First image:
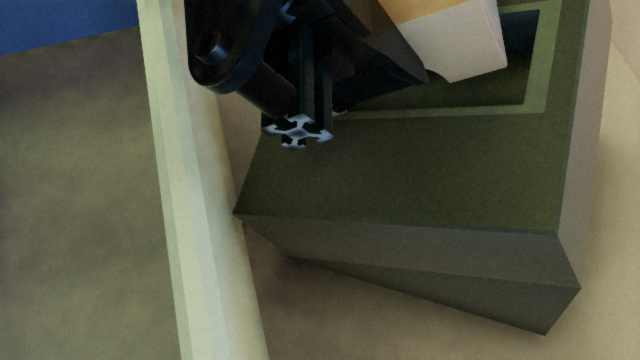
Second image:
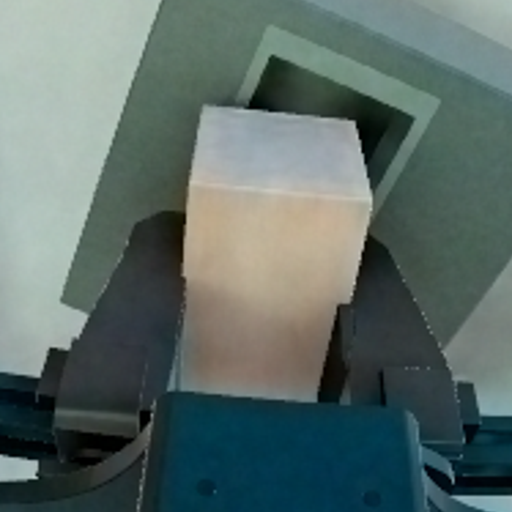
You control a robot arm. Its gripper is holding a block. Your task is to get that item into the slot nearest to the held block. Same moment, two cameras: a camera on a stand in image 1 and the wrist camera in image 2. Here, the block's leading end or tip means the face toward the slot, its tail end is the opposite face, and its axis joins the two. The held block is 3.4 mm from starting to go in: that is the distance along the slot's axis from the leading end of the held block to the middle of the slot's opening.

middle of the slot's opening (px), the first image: (420, 64)
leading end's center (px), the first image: (394, 55)
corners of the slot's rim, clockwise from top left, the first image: (340, 33), (540, 8), (523, 104), (314, 113)
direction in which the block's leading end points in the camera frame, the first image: [0.46, 0.37, 0.81]
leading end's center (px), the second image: (261, 242)
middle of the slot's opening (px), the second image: (282, 210)
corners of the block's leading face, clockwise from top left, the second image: (202, 103), (355, 119), (309, 354), (183, 343)
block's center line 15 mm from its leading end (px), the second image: (261, 287)
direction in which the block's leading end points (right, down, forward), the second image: [0.04, -0.49, 0.87]
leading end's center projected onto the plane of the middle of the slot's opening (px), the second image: (263, 233)
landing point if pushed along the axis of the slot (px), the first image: (398, 62)
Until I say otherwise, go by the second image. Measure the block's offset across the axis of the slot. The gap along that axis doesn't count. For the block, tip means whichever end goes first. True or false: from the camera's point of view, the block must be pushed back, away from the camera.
False
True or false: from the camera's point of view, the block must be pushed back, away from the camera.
False
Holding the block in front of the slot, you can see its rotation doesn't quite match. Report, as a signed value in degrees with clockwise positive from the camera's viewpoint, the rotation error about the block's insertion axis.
-16 degrees
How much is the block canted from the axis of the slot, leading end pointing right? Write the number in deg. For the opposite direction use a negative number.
-7
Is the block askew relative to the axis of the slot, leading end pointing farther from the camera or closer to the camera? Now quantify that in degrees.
1° farther
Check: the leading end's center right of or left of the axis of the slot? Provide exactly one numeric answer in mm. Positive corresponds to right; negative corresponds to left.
-3
